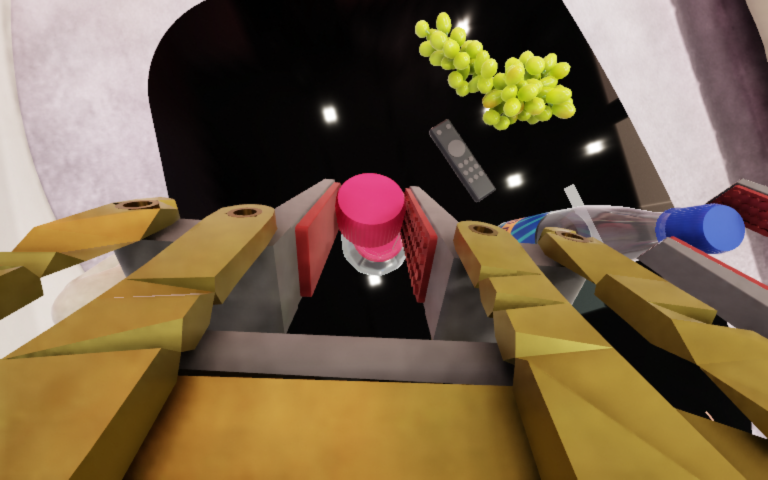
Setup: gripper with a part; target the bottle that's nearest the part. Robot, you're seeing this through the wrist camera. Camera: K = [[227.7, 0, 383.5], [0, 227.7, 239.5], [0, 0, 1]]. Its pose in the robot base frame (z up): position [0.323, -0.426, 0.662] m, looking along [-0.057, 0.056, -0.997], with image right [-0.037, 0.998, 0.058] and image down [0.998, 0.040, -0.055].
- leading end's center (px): (370, 219)
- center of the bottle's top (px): (379, 233)
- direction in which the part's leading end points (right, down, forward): [-0.08, 0.50, 0.86]
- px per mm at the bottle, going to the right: 1.9
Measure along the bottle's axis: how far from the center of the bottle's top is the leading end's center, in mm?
Can't tell exactly from nearly end-on: about 8 to 21 mm. A look from the side would settle it.
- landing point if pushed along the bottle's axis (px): (370, 223)
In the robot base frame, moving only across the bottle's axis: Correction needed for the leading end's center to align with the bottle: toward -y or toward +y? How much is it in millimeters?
+y, 5 mm
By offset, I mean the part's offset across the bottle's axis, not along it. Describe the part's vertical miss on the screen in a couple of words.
Too far up
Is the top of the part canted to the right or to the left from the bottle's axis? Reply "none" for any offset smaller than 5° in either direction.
none
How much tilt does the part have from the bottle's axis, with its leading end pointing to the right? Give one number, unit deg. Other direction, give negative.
-2
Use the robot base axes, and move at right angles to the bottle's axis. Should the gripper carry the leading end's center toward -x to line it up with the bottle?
no
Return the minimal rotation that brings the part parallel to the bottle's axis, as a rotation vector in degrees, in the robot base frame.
[1, 27, 0]
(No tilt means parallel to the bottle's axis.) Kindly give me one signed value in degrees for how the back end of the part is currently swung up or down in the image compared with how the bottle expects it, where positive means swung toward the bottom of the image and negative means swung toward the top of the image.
-27°
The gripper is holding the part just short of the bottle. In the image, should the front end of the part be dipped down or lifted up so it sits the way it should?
up
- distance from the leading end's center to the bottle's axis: 7 mm
